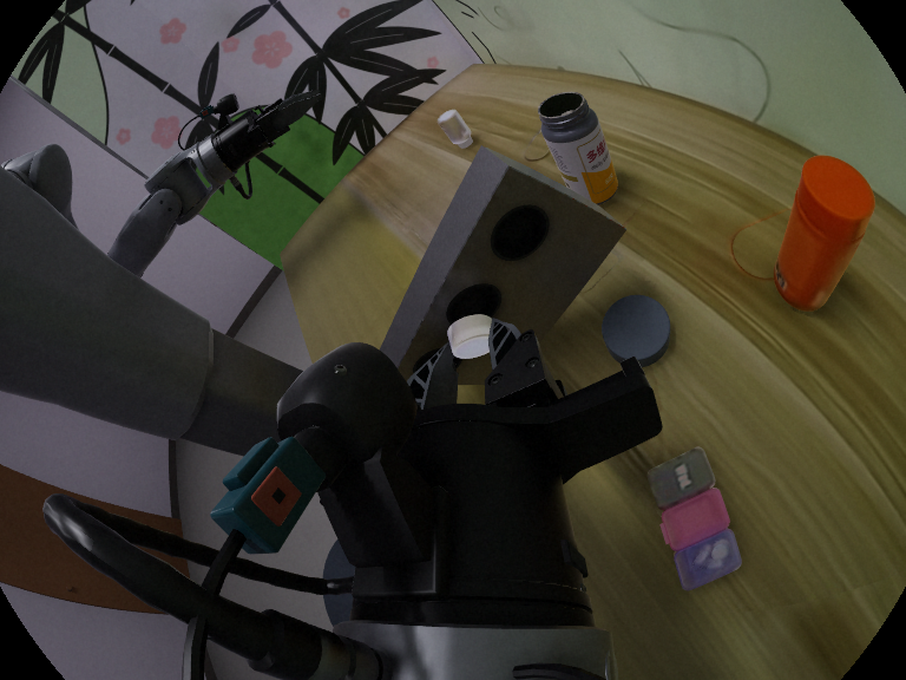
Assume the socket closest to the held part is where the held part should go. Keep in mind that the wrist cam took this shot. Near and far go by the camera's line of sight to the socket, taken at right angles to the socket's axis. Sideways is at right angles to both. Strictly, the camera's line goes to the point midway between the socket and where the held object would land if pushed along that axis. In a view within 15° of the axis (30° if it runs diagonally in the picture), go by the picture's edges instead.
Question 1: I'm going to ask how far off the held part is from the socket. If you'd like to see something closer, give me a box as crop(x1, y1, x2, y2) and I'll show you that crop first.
crop(410, 260, 530, 380)
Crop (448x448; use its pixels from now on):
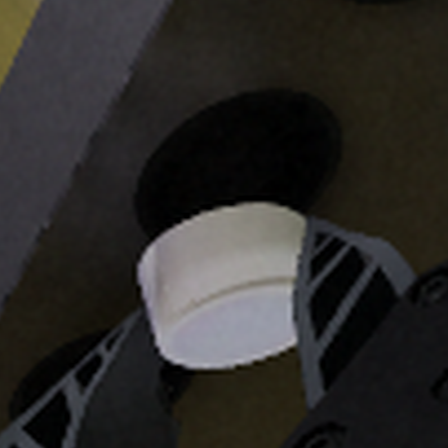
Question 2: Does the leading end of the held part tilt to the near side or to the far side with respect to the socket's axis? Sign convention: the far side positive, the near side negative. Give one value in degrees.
-8
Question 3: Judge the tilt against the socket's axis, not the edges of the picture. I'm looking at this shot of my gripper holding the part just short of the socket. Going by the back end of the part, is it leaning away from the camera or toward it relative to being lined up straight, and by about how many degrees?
Away from the camera, 8°
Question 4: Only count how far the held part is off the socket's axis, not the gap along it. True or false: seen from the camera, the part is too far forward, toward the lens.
False
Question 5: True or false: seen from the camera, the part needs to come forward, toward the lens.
True
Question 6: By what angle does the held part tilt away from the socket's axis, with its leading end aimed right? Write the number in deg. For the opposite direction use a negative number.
10
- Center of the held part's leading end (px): (223, 250)
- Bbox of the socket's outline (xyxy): [147, 99, 331, 247]
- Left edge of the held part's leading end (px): (141, 280)
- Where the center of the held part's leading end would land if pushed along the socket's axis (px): (210, 227)
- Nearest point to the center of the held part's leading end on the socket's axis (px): (253, 198)
